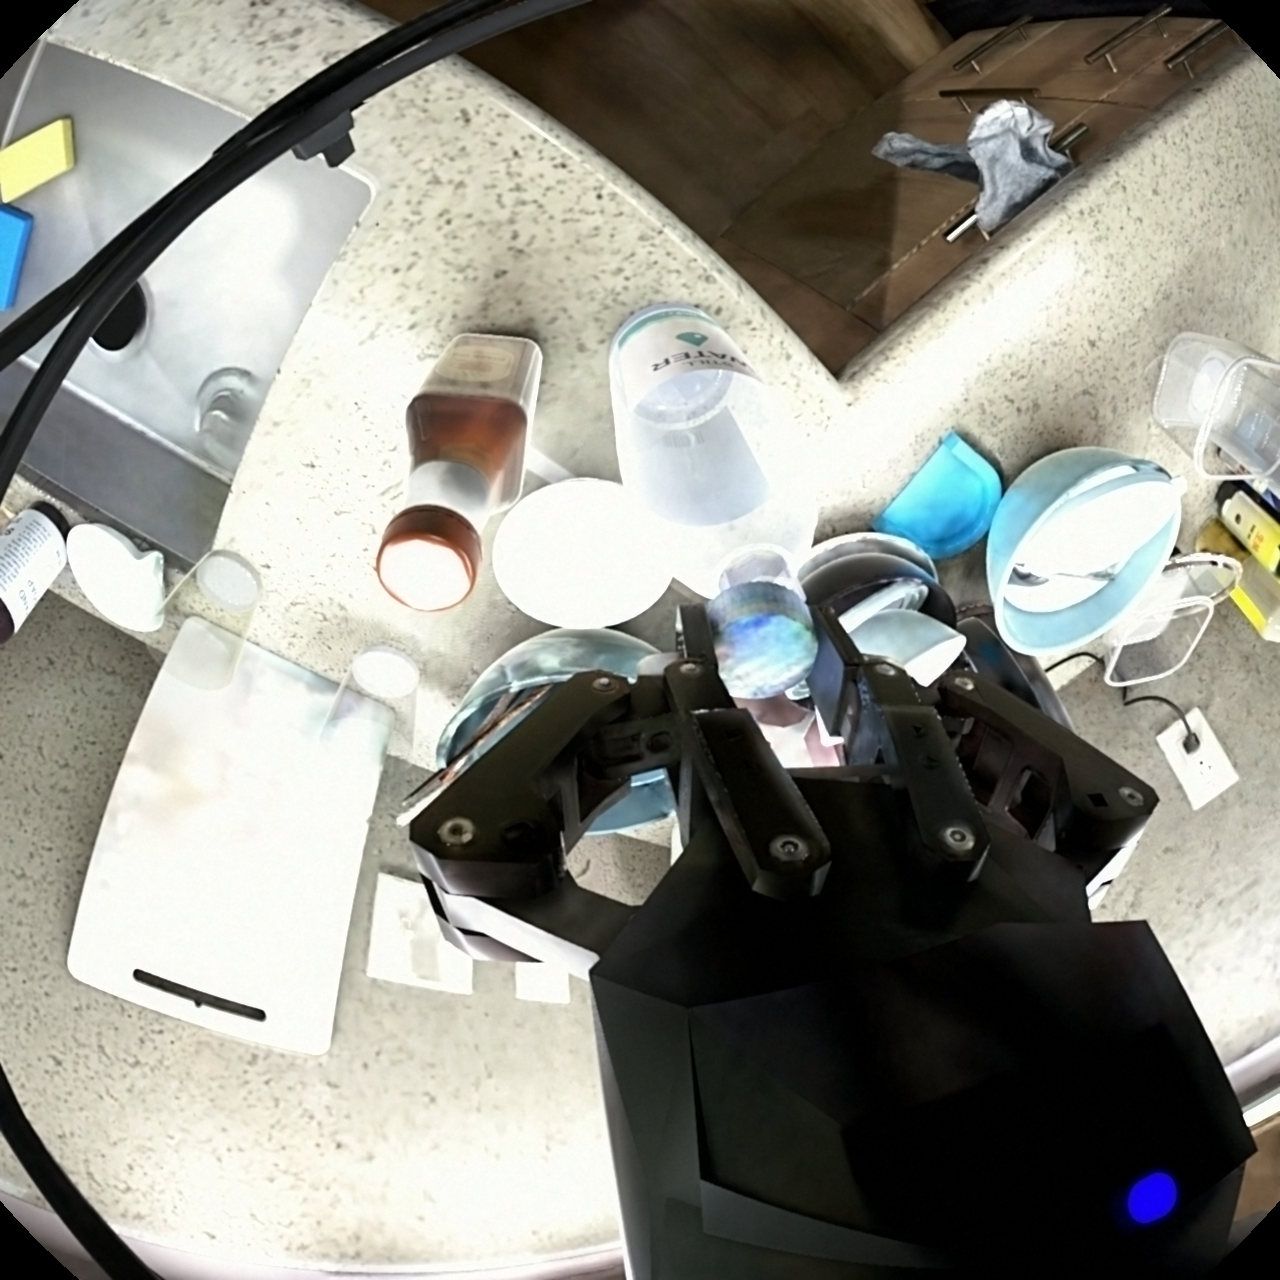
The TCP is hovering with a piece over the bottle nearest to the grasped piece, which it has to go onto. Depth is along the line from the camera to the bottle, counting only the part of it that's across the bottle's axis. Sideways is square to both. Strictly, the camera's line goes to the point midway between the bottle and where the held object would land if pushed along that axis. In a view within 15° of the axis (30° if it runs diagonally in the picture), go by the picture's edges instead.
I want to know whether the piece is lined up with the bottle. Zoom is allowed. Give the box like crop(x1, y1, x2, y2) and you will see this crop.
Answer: crop(660, 450, 890, 680)
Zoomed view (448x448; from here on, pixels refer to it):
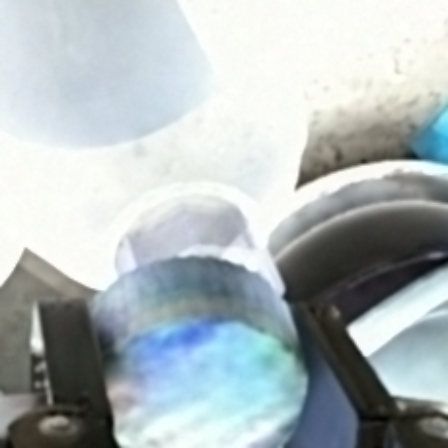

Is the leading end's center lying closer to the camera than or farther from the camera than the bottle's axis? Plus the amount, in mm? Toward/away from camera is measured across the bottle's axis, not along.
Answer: 11.1 mm closer

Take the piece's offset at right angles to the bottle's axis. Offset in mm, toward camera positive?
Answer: 11.1 mm

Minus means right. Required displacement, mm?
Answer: -4.9 mm

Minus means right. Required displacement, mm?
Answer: -4.9 mm

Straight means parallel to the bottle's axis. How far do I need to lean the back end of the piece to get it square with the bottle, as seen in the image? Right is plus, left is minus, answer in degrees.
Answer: 3.8°

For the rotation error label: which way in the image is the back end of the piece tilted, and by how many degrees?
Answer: Left, 3.8°
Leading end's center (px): (183, 343)
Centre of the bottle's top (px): (204, 307)
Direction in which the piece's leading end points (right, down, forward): [0.01, -0.66, 0.75]
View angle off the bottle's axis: 45.3°
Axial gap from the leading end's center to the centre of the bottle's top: 16.7 mm
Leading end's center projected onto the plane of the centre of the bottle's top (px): (160, 270)
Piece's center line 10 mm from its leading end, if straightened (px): (198, 391)
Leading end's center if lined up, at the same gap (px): (228, 379)
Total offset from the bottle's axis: 12.1 mm
